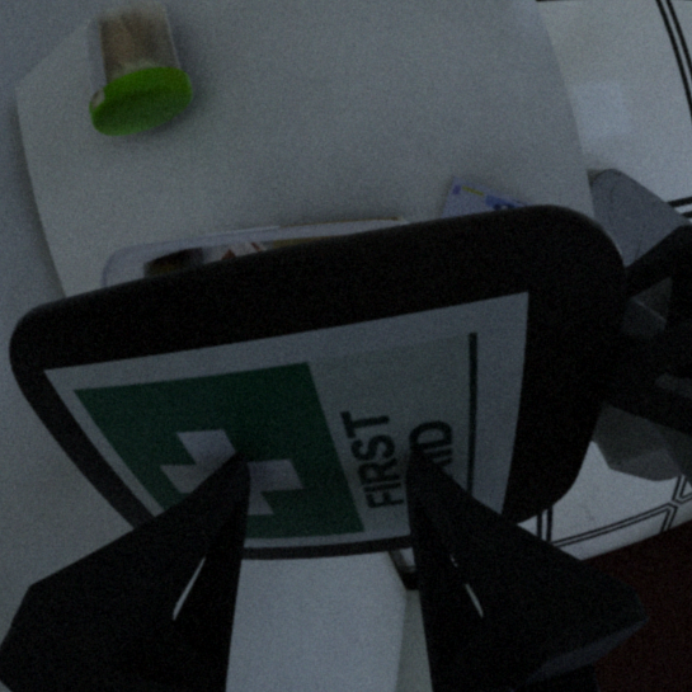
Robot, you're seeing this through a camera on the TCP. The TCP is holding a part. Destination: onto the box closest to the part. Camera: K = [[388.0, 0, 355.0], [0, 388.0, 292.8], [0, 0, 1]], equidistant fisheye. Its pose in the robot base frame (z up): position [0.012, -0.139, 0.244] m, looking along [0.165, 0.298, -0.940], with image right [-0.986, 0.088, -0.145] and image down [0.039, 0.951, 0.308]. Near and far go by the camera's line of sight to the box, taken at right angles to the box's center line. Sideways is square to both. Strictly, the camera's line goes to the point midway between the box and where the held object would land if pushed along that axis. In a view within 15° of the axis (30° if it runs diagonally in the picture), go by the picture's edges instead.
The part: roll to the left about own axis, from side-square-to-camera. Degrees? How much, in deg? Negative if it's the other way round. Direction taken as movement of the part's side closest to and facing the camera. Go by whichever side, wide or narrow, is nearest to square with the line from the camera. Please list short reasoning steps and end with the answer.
Across its leading end, its midline runs from (85, 461) to (596, 394)
Square to the camera, that would run from (54, 412) to (572, 448)
So it's rolled about 16° to the left
Answer: 16
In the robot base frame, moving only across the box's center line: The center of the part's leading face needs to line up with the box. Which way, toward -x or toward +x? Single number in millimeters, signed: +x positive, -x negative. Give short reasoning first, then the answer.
Move to the right ≈ -35.1 mm, along [-0.82, 0.57, 0.00]
Move further from the camera ≈ 28.6 mm, along [0.57, 0.82, 0.00]
x: -35.1 × -0.82 + 28.6 × 0.57 = 45.1 mm
Answer: 45.1
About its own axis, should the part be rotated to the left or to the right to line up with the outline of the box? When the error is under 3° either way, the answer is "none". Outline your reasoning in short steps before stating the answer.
Across its leading end, its midline runs from (85, 461) to (596, 394)
Matched to the box, that would run from (75, 448) to (591, 410)
So it's rolled about 5° to the left
Answer: Right
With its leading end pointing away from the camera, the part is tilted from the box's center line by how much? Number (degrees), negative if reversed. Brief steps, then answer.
Leading end at (312, 454)
10 mm back along its center line: (310, 480)
If it were straight, that would be at (304, 476)
The difference has a component of 1.0 px further from the camera
At about 2.32 px/mm, that's 1.0 / 2.32 = 0.4 mm
Its back end leans asin(0.4 / 10) = 2° that way, so its leading end points nearer to the camera
Answer: -2
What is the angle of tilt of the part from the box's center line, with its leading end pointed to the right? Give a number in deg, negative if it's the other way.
-13
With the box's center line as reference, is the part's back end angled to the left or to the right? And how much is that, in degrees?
13° right
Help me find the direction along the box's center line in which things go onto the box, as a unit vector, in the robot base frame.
[0.00, 0.00, -1.00]
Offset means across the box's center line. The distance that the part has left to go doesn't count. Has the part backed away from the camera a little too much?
No
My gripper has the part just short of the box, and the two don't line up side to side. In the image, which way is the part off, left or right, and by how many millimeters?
Right, 35.1 mm
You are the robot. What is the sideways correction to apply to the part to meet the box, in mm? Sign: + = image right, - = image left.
-35.1 mm
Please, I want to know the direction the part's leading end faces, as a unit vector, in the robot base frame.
[0.17, -0.17, -0.97]
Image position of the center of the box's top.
(254, 366)
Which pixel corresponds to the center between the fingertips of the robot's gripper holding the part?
(327, 467)
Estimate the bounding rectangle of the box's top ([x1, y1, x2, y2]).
[88, 217, 449, 471]
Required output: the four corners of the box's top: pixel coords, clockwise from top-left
(88, 252), (449, 217), (446, 471), (149, 447)
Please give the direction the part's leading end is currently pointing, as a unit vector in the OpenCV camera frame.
[-0.04, -0.45, 0.89]
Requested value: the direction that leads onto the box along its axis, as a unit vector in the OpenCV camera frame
[0.14, -0.31, 0.94]
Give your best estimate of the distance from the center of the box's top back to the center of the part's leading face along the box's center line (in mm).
62.7
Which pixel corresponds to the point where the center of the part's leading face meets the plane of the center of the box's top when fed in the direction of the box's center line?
(346, 361)
